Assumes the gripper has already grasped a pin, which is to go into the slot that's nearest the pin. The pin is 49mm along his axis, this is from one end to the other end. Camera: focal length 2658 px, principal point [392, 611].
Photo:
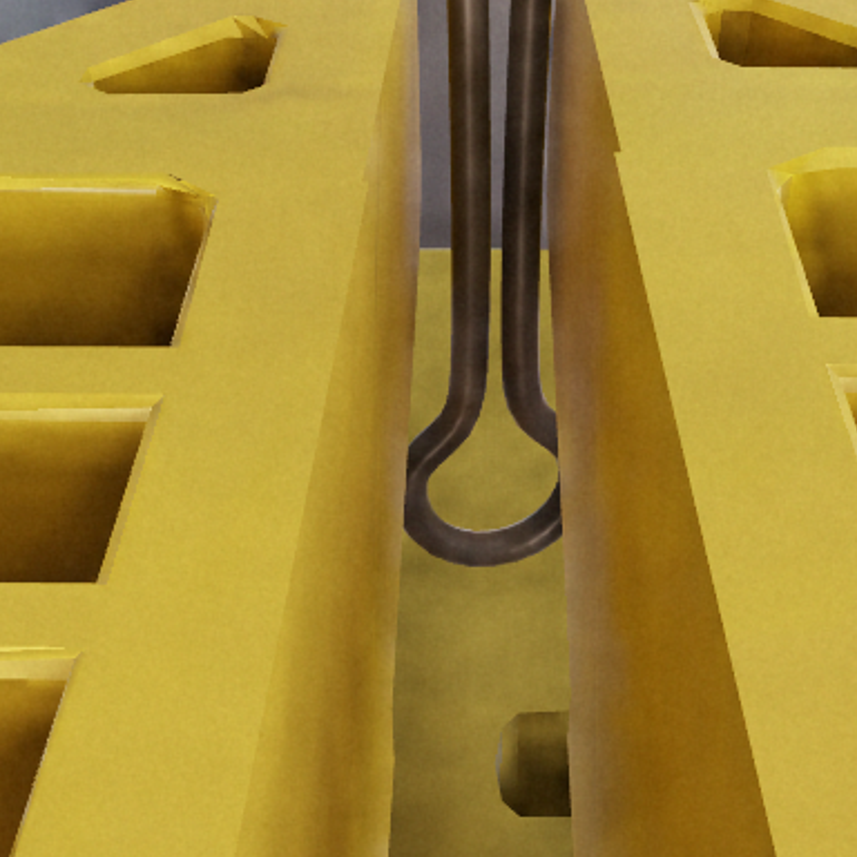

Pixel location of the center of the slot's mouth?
[631, 760]

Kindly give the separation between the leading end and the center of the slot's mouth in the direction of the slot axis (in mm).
15.5 mm

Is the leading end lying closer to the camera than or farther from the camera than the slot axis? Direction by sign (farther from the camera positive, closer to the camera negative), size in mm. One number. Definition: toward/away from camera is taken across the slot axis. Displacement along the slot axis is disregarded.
0.4

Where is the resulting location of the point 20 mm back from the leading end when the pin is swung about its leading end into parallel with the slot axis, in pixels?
[496, 252]

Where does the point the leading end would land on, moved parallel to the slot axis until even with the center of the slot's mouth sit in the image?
[489, 743]

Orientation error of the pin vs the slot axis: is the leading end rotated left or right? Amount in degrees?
right, 1 degree

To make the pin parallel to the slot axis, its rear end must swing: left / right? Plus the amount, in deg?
right, 1 degree

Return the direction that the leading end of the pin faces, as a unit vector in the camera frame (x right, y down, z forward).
[0.01, 0.76, 0.65]

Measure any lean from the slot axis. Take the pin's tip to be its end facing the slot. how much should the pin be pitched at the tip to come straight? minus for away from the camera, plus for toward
-18°

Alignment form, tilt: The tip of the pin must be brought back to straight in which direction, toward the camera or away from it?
The tip must be brought back 18° away from the camera.

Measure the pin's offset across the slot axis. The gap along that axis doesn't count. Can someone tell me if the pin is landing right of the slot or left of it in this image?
It's landing left of it.

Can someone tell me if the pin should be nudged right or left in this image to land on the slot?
It should be nudged right.
